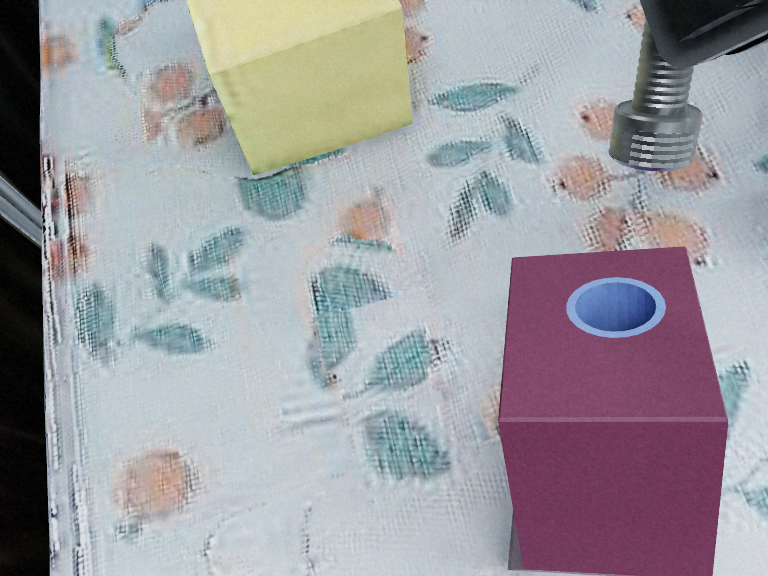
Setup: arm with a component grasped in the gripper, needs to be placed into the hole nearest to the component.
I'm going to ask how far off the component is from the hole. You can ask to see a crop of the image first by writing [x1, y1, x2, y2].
[308, 0, 768, 460]
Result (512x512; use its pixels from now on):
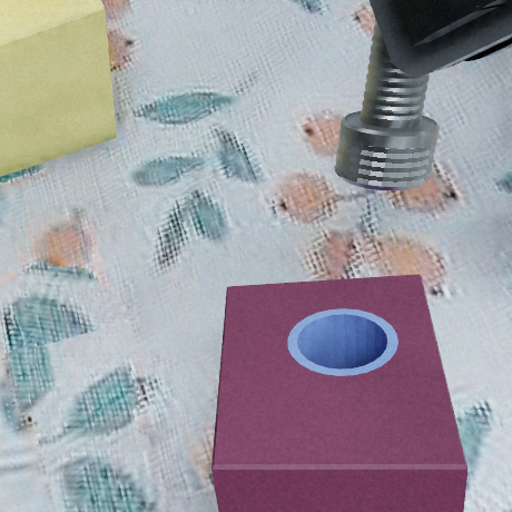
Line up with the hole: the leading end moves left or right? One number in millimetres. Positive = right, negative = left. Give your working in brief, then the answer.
Leading end at [380, 177], hole at [341, 340]
Gap along the axis ≈ 36.1 mm
Pushed straight in, it lands at [379, 336]
Its miss has a component of 37.9 px right
Scale that way ≈ 5.21 px/mm
Offset = 37.9 / 5.21 = 7.3 mm
Final answer: -7.3
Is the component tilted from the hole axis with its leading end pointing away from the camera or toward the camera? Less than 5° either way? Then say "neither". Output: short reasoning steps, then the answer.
Leading end at [380, 177]
10 mm back along its center line: [390, 120]
If it were straight, that would be at [380, 124]
The difference has a component of 4.6 px away from the camera
At about 2.56 px/mm, that's 4.6 / 2.56 = 1.8 mm
Its back end leans asin(1.8 / 10) = 10° that way, so its leading end points toward the camera
Final answer: Toward
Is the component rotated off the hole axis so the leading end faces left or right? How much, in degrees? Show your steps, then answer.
Leading end at [380, 177]
10 mm back along its center line: [390, 120]
If it were straight, that would be at [380, 124]
The difference has a component of 9.6 px right
At about 6.34 px/mm, that's 9.6 / 6.34 = 1.5 mm
Its back end leans asin(1.5 / 10) = 9° that way, so its leading end points left
Final answer: Left, 9°
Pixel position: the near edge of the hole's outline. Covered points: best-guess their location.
[341, 369]
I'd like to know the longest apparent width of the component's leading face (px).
96 px
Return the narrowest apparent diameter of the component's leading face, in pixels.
28 px
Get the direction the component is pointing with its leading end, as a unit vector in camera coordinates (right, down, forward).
[0.02, 0.88, 0.48]
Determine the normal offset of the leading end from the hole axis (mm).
7.4 mm
